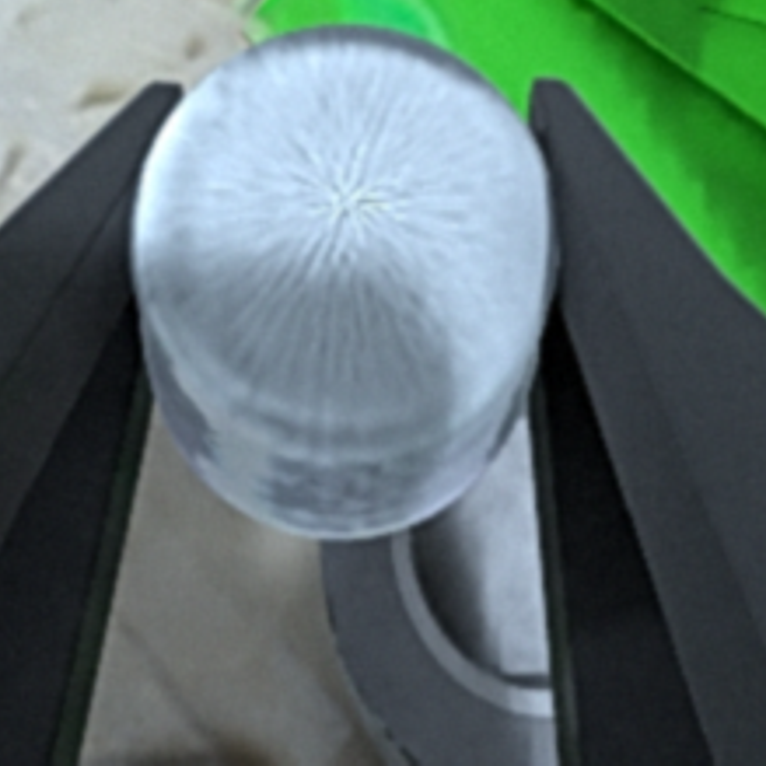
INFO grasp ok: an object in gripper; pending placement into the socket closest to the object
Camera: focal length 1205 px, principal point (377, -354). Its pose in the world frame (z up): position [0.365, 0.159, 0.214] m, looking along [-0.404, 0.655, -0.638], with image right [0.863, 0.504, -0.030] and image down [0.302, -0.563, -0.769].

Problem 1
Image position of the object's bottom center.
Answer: (342, 303)

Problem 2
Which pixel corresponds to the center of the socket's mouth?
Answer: (532, 529)

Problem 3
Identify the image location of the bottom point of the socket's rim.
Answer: (545, 691)

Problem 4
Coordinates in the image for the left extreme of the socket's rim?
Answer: (408, 530)

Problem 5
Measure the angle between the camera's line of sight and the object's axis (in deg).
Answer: 21 degrees

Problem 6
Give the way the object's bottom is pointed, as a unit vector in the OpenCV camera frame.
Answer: [-0.03, 0.76, 0.65]

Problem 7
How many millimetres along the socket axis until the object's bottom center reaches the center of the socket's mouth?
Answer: Can't tell exactly when looking along the axis: roughly 80 to 101 mm. A look from the side would settle it.

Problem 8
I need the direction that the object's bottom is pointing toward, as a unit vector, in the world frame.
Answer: [-0.06, -0.02, -1.00]

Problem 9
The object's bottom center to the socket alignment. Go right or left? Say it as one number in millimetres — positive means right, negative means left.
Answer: 21

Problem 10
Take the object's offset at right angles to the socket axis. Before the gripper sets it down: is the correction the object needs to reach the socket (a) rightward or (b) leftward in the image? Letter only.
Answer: a

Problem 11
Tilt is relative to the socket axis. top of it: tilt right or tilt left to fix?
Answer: left

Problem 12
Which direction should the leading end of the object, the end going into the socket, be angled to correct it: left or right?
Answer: right

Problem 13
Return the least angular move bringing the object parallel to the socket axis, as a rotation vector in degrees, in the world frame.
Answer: [1, -4, 0]

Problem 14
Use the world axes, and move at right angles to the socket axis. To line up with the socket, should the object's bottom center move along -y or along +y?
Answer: +y

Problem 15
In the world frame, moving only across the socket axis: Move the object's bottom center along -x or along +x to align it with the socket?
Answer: +x

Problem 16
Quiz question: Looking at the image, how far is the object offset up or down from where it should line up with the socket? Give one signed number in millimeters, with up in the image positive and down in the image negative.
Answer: -7 mm

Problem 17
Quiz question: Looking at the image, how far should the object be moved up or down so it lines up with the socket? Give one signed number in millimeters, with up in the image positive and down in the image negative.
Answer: +7 mm

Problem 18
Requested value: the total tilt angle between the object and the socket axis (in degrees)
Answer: 4 degrees
